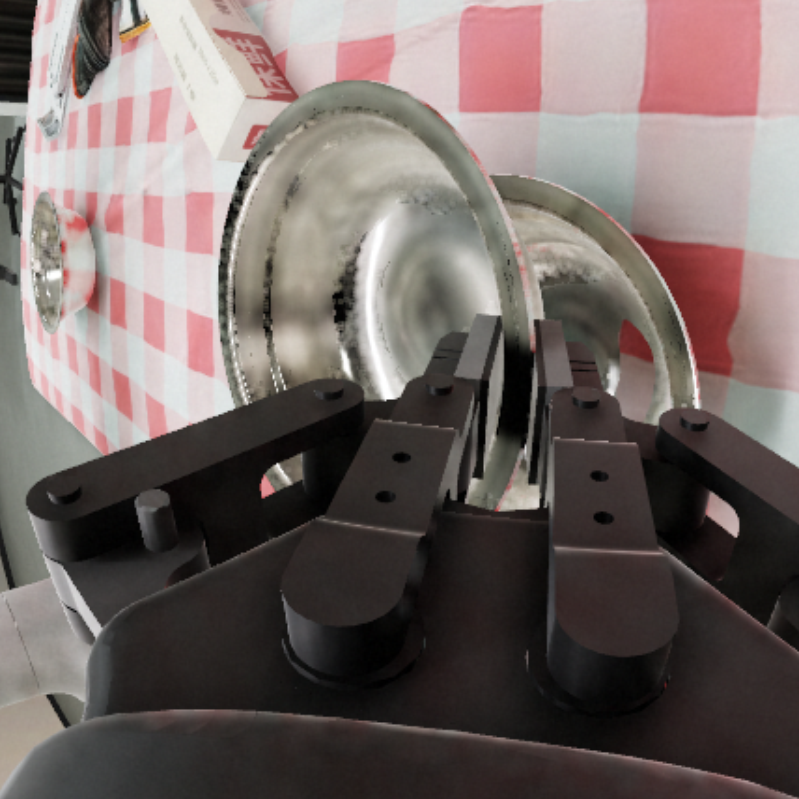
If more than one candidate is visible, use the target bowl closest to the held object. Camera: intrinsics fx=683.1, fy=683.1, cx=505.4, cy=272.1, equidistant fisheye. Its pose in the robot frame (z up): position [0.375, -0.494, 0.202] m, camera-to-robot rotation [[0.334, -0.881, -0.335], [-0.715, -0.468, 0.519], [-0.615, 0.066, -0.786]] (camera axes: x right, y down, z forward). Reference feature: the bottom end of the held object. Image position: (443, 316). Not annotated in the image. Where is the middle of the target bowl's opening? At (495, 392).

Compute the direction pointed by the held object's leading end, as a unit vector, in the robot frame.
[-0.01, -0.02, -1.00]
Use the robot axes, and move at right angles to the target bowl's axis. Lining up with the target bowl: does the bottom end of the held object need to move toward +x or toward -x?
-x
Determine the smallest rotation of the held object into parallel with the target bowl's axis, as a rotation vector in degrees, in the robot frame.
[1, 0, 0]
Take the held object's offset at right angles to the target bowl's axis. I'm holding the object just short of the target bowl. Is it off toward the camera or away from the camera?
It's off away from the camera.
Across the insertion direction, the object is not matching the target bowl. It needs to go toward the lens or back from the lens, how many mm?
Toward the lens, 9.9 mm.
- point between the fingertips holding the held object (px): (515, 367)
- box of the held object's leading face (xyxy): [370, 201, 535, 428]
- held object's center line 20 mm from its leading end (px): (396, 323)
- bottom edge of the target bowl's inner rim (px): (541, 574)
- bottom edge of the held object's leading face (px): (469, 428)
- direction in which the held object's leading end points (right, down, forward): [0.63, -0.05, 0.78]
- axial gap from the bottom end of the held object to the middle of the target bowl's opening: 4.1 mm
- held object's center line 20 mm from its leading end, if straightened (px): (397, 324)
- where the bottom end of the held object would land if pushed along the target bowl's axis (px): (452, 315)
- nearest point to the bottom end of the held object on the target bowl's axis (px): (487, 395)
